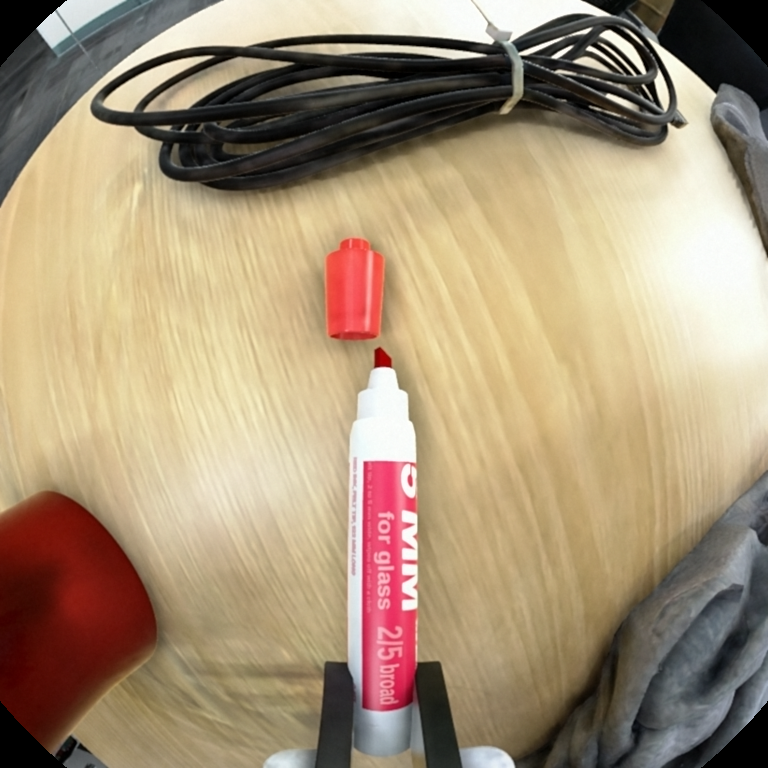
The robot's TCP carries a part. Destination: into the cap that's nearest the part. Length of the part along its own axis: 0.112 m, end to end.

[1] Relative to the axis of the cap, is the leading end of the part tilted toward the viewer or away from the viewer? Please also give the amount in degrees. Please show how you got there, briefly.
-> If it were straight, the part would be seen about 82° from end-on
It's seen about 66° from end-on
Its tail end leans 82 - 66 = 16° toward the viewer, so its leading end points away from the viewer
=> away, 16 degrees

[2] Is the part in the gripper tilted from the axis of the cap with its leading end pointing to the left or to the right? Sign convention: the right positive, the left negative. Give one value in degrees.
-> +1

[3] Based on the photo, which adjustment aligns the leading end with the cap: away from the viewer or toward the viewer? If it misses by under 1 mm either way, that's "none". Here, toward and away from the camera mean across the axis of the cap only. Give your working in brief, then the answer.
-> Leading end at x=380, y=349, cap at x=353, y=336
Gap along the axis ≈ 4.3 mm
Pushed straight in, it lands at x=380, y=333
Its miss has a component of 2.5 px toward the viewer
Scale that way ≈ 0.64 px/mm
Offset = 2.5 / 0.64 = 3.9 mm
=> away

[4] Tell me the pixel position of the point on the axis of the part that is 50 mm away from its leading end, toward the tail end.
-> x=379, y=540

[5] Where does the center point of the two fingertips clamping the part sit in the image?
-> x=381, y=679

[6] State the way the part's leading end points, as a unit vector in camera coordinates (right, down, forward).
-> [0.00, -0.95, 0.32]

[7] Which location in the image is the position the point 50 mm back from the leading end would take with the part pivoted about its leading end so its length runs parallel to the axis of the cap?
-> x=380, y=527

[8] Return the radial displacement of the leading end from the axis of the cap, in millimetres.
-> 8.6 mm
